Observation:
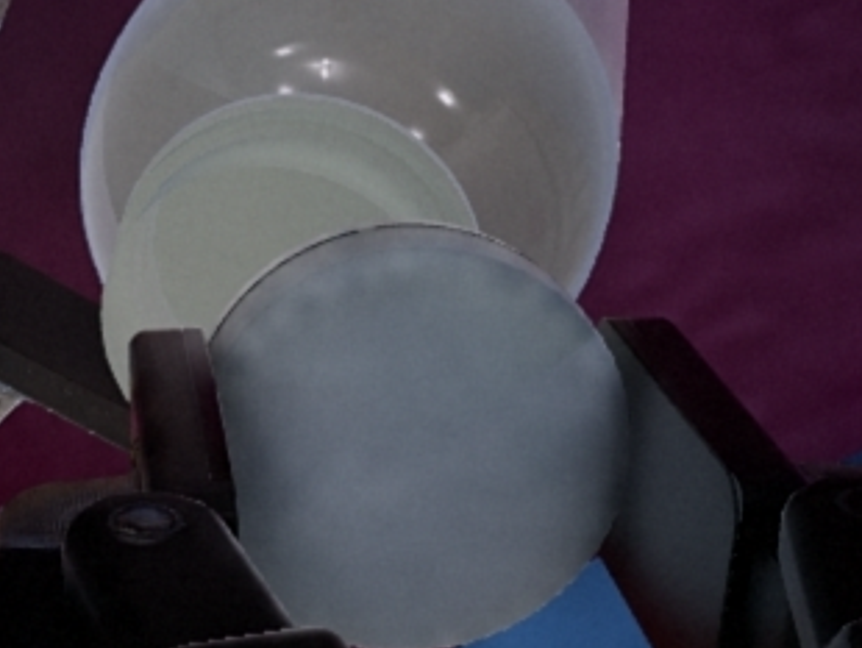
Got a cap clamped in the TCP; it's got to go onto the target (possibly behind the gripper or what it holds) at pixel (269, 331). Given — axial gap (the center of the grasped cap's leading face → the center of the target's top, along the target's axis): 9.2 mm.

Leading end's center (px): (393, 418)
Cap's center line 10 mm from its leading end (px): (410, 456)
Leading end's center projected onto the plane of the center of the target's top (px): (403, 377)
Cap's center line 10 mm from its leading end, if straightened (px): (382, 467)
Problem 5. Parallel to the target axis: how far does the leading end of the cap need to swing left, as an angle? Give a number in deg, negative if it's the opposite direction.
-12
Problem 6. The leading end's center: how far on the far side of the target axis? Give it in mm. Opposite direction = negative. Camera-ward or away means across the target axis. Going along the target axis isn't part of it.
+0.3
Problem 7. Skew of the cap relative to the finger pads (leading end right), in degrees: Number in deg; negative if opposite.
+2
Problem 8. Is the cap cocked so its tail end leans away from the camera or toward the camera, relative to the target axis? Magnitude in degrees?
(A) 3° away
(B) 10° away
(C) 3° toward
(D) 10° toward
D
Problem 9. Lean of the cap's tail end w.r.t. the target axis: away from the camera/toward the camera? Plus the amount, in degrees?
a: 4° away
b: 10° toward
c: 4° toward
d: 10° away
b
